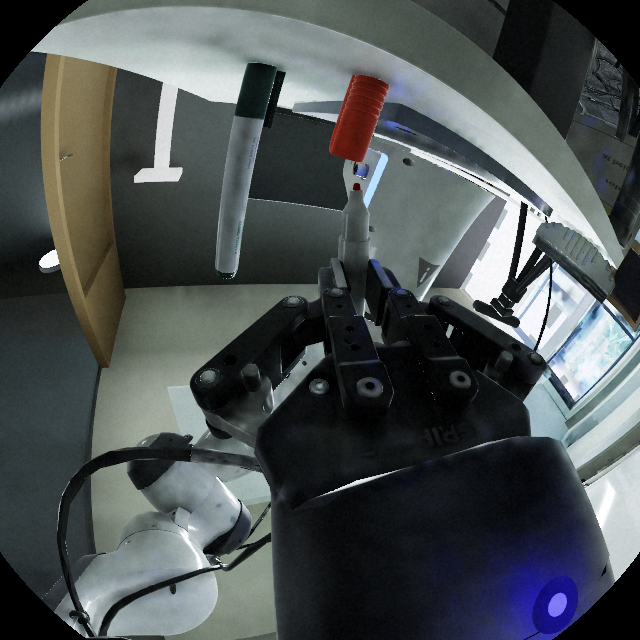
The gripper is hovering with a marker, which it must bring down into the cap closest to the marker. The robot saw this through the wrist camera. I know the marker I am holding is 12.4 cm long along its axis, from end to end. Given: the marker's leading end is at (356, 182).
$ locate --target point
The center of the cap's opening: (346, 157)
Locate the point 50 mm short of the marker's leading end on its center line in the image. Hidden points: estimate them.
(352, 271)
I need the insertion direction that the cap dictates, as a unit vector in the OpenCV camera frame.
[0.25, -0.73, -0.63]
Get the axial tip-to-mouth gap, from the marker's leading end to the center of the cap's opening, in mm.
12 mm
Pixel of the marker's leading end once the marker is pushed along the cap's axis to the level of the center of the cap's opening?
(363, 162)
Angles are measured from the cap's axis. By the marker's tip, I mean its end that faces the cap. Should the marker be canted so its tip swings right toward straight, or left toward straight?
Right
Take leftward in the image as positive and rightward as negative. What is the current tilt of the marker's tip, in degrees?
15°
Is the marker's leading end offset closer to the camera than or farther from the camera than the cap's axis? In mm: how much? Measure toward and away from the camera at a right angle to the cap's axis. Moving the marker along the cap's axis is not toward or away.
Can't tell exactly from this view: probably between 11 mm closer and 12 mm farther. A closer look or another angle would help.
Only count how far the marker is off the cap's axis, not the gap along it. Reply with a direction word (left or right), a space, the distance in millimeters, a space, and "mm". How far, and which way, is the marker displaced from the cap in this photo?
right 9 mm
